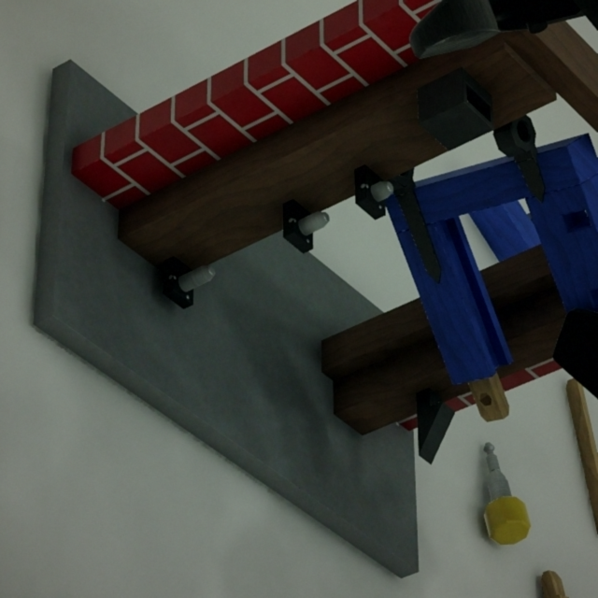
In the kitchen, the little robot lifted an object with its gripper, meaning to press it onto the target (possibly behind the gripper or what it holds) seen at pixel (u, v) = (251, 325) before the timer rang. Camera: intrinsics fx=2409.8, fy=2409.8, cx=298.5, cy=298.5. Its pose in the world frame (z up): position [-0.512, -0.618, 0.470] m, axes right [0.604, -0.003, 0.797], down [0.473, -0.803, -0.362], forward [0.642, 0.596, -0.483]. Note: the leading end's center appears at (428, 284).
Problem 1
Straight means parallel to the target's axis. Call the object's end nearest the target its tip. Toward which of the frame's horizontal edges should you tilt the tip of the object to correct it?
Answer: Toward the bottom edge

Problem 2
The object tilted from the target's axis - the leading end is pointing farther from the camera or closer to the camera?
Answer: Farther

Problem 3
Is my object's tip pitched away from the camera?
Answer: Yes.

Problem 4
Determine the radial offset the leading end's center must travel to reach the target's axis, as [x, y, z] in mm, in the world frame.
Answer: [-11.8, 7.1, 0.0]

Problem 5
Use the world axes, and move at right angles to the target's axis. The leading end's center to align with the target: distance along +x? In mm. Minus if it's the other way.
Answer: -12

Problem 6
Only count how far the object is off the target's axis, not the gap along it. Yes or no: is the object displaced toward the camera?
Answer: No

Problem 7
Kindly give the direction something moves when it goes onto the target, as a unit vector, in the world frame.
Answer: [0.00, 0.00, -1.00]

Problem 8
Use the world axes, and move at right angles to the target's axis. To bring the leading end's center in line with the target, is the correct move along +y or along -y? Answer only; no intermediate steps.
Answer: +y

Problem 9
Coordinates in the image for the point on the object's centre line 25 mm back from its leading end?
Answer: (483, 271)

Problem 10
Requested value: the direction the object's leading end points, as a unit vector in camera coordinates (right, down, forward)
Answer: [-0.74, 0.19, 0.64]

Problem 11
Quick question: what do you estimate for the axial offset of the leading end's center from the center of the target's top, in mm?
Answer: 73

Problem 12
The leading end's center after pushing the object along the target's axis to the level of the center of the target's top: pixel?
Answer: (270, 354)
